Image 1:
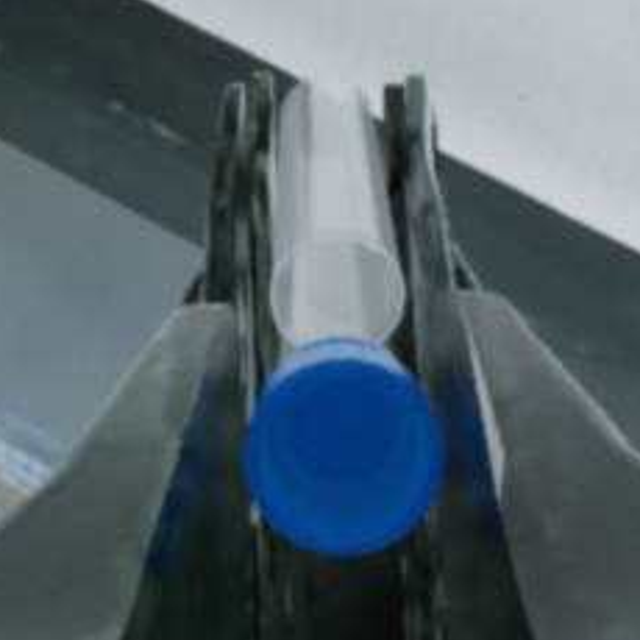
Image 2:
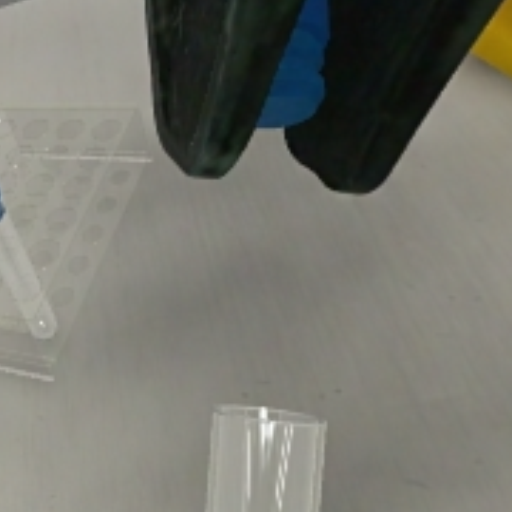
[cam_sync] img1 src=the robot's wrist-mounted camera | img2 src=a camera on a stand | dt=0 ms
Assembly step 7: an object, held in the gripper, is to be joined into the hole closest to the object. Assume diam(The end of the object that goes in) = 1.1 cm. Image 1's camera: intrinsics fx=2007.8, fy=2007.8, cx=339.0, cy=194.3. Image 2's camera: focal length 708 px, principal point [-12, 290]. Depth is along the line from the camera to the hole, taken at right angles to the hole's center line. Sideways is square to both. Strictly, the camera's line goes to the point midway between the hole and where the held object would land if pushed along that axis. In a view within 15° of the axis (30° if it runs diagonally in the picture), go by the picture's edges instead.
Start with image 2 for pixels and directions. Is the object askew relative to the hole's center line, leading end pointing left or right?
right

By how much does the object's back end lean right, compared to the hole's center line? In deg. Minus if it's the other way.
-5

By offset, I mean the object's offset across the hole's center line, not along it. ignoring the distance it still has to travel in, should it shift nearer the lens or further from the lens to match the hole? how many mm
nearer the lens, 2.1 mm

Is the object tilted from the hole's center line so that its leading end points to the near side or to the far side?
near side

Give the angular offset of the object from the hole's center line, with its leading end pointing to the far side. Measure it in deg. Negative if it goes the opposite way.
-8
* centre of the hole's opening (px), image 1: [337, 295]
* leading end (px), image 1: [340, 407]
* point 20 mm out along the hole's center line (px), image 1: [342, 371]
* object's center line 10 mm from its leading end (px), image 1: [342, 436]
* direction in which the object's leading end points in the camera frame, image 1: [-0.01, -0.09, 1.00]
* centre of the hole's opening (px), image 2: [268, 413]
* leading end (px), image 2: [274, 113]
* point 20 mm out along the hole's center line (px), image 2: [281, 239]
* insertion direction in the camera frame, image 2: [-0.08, 1.00, -0.02]
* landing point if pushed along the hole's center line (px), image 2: [251, 409]
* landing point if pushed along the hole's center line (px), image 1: [332, 265]
